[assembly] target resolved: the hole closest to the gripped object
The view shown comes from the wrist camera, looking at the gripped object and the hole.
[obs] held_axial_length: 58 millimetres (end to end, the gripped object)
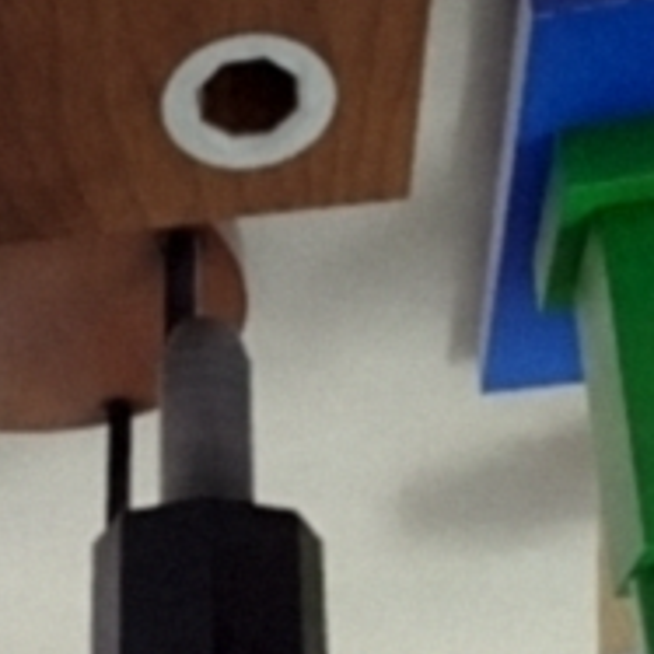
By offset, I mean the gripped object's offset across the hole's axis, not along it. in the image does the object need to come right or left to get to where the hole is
right
